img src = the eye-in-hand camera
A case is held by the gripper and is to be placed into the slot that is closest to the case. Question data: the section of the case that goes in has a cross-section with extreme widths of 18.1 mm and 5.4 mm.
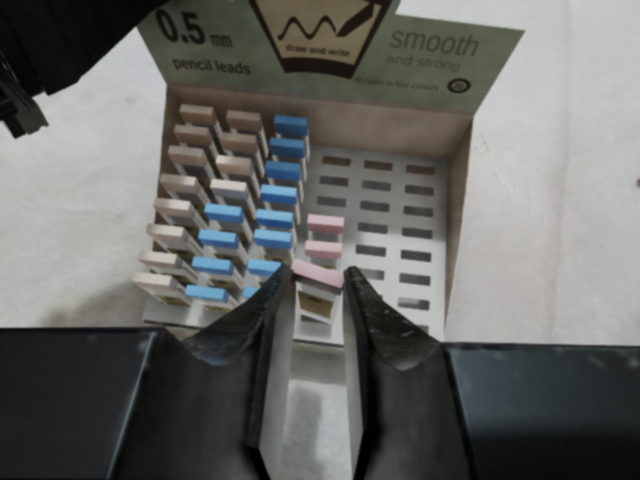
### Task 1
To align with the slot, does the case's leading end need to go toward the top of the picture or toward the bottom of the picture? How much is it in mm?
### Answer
3 mm up

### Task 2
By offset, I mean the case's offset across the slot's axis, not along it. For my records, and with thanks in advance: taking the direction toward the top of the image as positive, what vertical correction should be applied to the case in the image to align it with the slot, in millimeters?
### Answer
+3 mm

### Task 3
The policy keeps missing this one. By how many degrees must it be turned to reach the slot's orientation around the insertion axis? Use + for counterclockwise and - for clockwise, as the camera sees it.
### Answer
12°

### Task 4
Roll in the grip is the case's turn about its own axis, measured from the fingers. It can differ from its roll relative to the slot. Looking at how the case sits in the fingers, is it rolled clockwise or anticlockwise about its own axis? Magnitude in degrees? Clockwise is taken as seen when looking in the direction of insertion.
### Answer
18° clockwise

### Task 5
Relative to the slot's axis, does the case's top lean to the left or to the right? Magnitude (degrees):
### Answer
1° right
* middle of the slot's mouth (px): x=317, y=317
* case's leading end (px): x=316, y=314
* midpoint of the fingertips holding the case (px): x=317, y=263
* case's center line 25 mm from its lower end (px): x=317, y=303
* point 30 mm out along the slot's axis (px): x=316, y=306
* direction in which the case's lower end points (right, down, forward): [-0.01, 0.34, 0.94]
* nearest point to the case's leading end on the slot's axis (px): x=316, y=307
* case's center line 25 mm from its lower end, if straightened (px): x=316, y=303
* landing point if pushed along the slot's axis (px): x=317, y=323
